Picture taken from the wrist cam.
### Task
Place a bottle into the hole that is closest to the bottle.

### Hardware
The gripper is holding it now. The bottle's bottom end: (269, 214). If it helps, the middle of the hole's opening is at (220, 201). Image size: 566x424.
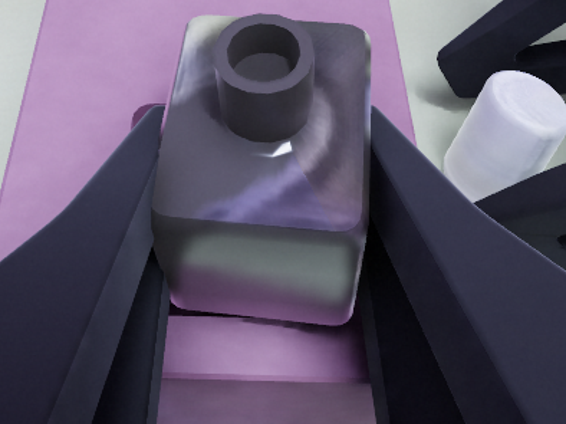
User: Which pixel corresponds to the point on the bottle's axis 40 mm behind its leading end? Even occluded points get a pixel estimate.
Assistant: (275, 58)
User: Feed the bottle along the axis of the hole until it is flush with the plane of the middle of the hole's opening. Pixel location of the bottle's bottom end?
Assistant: (267, 224)
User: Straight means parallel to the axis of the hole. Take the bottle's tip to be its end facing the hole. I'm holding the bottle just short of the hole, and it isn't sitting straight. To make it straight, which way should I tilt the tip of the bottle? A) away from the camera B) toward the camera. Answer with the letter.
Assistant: B
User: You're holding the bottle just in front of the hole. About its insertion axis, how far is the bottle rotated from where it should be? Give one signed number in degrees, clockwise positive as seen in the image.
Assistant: +7°
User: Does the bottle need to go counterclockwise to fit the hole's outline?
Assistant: Yes
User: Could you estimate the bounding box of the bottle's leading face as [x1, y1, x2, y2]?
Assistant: [166, 118, 357, 332]
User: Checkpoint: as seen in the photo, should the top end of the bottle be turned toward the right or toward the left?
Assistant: right
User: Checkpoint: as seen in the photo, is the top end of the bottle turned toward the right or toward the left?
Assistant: left
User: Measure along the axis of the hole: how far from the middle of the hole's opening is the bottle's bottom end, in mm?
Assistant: 3.1 mm
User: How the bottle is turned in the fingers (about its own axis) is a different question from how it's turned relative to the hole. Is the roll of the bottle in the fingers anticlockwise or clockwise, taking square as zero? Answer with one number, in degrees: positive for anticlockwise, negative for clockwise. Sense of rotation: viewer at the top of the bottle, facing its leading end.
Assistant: -7
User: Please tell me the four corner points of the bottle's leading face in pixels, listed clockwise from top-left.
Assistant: (201, 118), (357, 133), (352, 332), (166, 310)
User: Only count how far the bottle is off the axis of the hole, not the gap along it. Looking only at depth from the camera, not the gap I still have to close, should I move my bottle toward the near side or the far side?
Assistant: Toward the far side.
